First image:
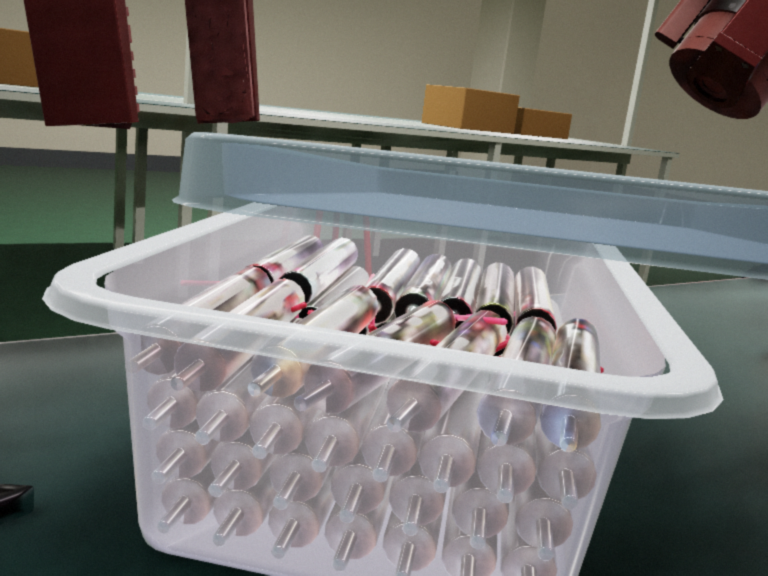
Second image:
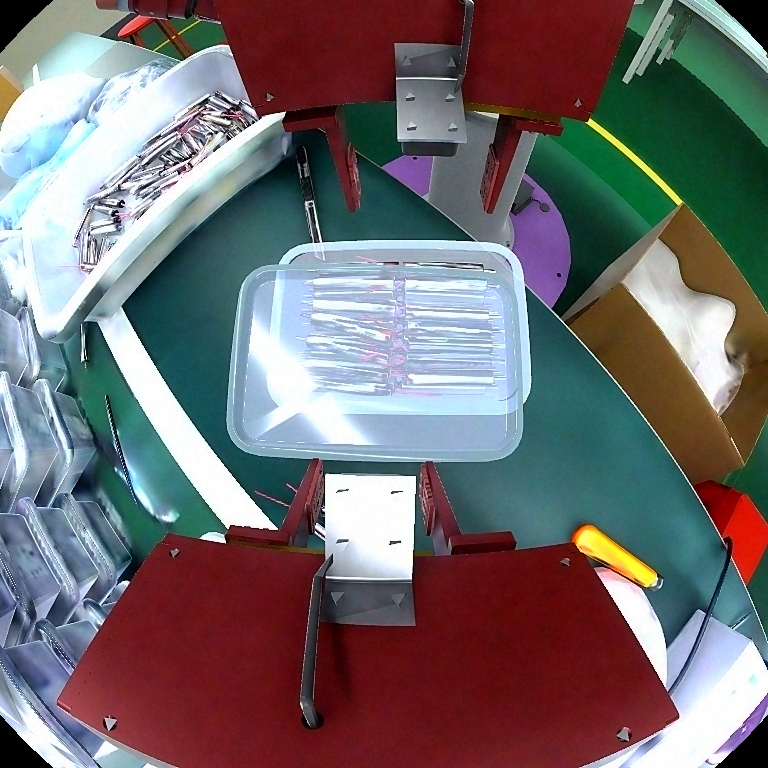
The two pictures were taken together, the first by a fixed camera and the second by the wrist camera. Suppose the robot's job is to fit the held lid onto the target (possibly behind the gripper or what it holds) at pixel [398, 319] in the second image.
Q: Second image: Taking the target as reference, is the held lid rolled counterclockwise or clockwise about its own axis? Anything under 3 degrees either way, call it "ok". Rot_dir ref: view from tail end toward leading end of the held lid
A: ok
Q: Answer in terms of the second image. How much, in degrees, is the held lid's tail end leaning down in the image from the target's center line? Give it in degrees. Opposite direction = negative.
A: -1
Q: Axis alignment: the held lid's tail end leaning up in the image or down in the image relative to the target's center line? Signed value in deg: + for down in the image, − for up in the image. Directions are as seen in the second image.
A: -1
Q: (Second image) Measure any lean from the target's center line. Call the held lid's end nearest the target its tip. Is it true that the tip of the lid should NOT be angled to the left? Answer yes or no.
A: yes
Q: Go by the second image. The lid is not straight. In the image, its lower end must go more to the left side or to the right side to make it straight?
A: right
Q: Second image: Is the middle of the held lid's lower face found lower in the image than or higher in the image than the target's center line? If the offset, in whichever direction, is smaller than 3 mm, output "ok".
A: lower
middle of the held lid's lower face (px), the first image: [537, 223]
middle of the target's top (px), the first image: [417, 247]
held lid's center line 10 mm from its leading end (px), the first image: [542, 182]
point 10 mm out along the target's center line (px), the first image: [422, 211]
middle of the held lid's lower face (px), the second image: [376, 360]
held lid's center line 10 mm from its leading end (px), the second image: [377, 356]
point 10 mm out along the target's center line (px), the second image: [397, 314]
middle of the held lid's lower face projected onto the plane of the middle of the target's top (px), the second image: [378, 363]
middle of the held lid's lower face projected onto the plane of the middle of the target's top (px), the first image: [528, 273]
